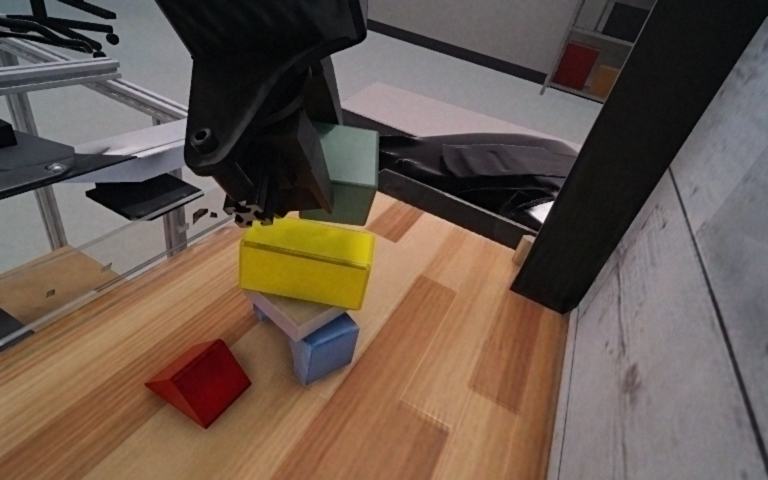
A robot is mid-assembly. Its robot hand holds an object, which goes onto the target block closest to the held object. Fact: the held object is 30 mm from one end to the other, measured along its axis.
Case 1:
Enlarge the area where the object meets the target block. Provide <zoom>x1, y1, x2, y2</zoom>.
<zoom>170, 40, 490, 360</zoom>
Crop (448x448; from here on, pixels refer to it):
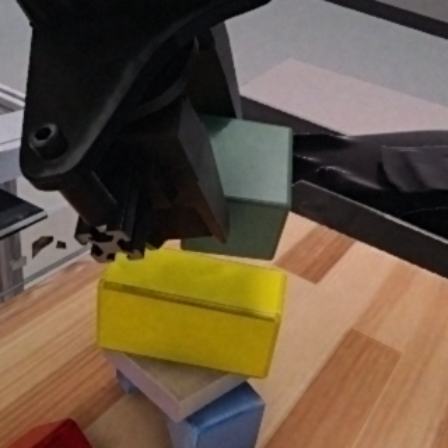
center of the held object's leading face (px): (230, 218)
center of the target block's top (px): (198, 275)
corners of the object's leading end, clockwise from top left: (189, 175), (276, 187), (273, 263), (179, 251)
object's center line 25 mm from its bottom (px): (239, 168)
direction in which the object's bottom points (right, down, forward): [-0.21, 0.48, 0.85]
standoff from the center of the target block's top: 24 mm
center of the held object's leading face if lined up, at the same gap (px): (206, 215)
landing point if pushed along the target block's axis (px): (220, 277)
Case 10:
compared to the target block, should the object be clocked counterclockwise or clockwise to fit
clockwise
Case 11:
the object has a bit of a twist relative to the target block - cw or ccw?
ccw
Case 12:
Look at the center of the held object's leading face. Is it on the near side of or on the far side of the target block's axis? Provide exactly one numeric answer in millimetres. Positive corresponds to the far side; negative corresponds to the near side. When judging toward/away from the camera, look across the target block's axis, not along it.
1
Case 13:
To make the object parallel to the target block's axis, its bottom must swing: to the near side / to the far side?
near side
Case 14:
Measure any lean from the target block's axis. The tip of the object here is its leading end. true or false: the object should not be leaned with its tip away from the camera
true
